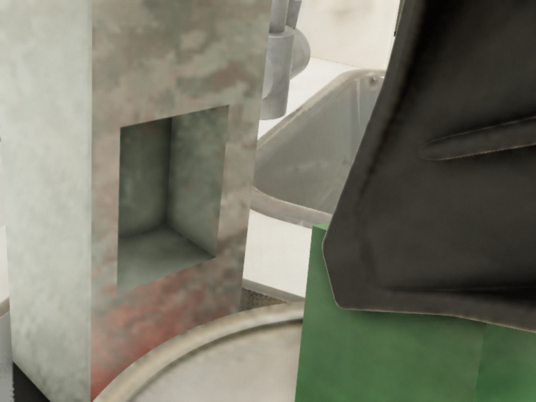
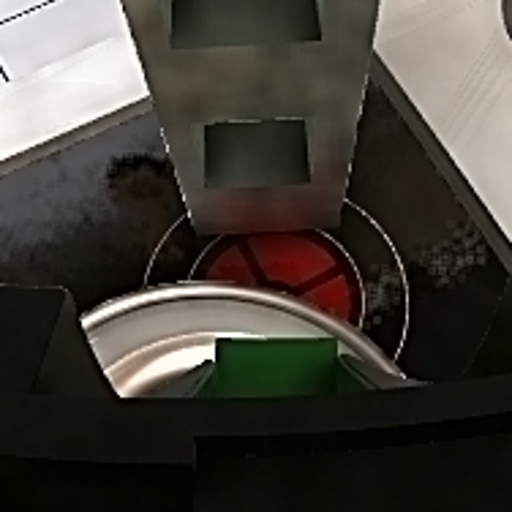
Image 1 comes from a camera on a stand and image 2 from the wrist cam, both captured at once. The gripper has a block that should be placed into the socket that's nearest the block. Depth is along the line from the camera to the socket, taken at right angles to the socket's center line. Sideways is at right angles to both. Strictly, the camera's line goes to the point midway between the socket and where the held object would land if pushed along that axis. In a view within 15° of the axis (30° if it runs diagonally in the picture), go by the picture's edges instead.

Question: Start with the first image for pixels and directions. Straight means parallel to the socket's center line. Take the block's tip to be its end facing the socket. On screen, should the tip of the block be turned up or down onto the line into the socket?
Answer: up

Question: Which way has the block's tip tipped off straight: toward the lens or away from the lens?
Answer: Away from the lens, by 7°.

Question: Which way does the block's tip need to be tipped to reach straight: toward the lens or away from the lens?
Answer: Toward the lens, by 7°.

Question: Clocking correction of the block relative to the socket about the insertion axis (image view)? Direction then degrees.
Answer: CCW 8 deg
